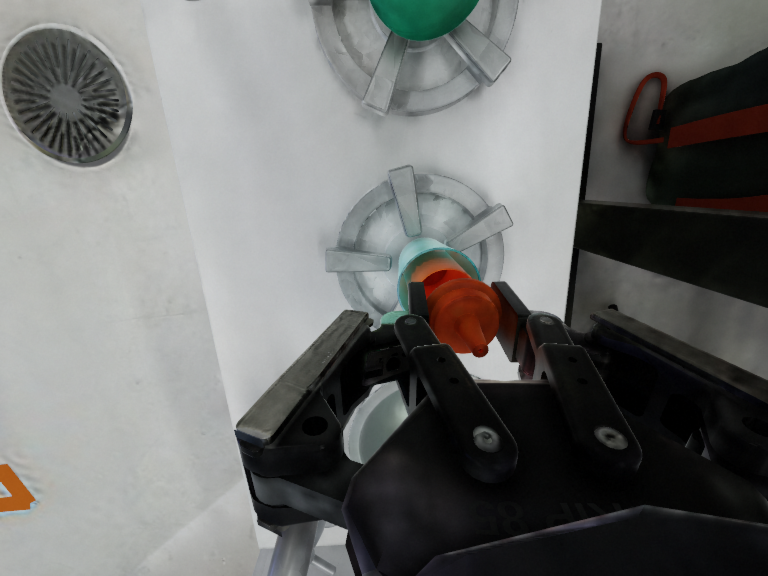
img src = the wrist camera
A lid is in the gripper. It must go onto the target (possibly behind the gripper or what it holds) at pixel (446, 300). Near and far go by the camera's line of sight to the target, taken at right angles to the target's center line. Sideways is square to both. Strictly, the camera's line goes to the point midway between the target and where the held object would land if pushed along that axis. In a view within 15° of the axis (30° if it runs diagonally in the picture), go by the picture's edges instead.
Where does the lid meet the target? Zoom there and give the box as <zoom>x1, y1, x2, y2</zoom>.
<zoom>410, 230, 590, 410</zoom>
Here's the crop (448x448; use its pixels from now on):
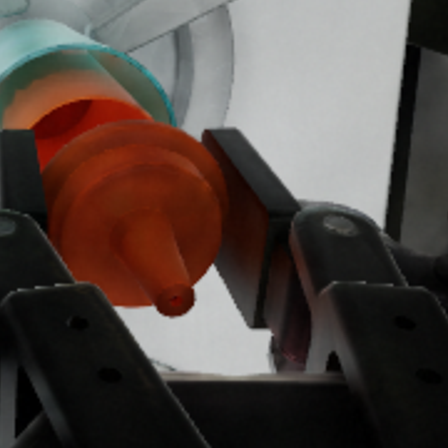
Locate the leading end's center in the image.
(126, 210)
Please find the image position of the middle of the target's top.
(90, 175)
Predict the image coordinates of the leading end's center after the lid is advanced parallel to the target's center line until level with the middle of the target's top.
(96, 162)
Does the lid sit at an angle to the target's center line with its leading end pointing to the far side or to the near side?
Near side
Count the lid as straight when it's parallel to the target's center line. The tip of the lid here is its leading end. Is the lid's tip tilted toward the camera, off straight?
Yes.
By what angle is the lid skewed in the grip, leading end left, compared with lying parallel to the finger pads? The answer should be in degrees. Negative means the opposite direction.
4
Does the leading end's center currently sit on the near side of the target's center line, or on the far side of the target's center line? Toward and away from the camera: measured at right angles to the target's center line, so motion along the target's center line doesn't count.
Near side
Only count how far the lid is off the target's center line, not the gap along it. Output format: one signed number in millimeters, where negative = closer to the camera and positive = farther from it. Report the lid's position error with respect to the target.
-1.9
